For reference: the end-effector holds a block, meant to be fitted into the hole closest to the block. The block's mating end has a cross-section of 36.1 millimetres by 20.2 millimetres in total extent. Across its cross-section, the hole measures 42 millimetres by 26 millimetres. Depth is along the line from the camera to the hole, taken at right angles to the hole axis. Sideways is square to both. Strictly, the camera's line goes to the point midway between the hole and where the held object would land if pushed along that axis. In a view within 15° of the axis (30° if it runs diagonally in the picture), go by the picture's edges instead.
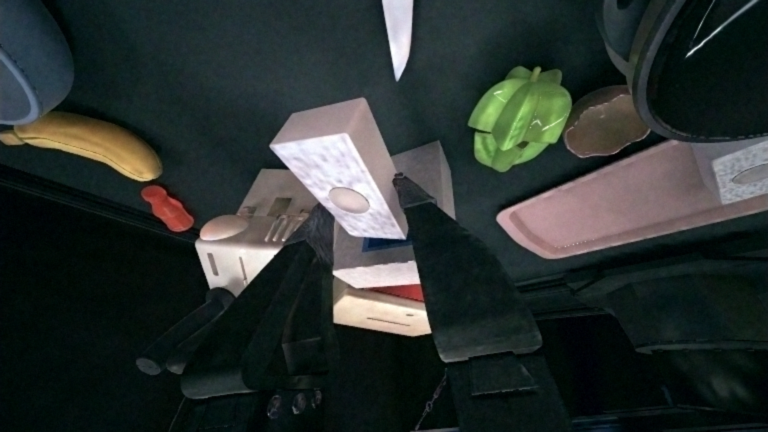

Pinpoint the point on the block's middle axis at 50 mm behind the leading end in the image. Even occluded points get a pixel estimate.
[342, 163]
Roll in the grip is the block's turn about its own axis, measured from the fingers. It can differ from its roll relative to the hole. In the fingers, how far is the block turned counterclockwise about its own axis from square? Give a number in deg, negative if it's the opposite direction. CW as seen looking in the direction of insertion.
-20
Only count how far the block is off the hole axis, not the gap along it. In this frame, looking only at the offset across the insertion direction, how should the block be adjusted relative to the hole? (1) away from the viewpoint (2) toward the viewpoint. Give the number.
1
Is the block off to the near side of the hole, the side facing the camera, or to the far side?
near
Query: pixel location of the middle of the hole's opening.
[395, 227]
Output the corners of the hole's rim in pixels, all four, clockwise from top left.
[372, 217], [424, 206], [424, 239], [367, 248]
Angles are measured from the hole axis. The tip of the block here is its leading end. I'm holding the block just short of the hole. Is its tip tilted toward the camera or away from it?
Away from the camera.
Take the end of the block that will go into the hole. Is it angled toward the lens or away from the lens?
Away from the lens
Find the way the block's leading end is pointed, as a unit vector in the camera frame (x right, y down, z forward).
[0.34, 0.55, 0.76]
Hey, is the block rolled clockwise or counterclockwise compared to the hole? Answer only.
Clockwise
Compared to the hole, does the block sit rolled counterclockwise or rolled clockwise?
Clockwise
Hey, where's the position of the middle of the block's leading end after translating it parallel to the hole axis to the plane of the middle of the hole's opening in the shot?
[396, 240]
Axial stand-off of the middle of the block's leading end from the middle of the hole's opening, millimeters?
21 mm
